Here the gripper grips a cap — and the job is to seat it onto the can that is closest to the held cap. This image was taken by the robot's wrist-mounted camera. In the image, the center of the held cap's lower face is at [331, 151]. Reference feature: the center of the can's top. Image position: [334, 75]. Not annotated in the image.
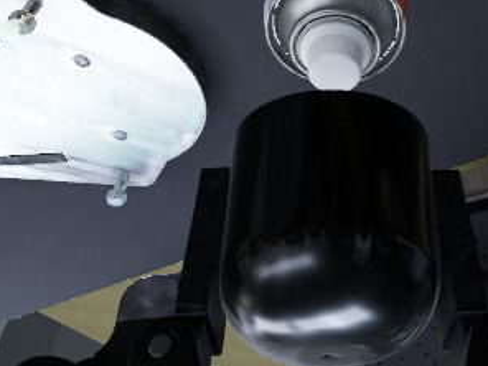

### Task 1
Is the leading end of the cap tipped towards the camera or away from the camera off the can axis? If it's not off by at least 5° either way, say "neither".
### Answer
towards
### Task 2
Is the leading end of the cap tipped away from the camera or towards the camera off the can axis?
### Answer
towards
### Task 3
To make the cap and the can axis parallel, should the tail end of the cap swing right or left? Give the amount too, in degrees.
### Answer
1° left
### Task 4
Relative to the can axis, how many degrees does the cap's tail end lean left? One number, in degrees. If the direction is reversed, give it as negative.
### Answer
-1
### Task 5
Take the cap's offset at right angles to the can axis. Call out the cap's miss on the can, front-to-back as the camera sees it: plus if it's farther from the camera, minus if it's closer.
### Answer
-5.6 mm
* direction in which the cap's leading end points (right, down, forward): [-0.03, -0.77, 0.64]
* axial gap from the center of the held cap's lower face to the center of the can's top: 37.8 mm
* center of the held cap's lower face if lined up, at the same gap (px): [332, 164]
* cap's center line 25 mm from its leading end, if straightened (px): [329, 230]
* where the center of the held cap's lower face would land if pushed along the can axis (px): [334, 62]
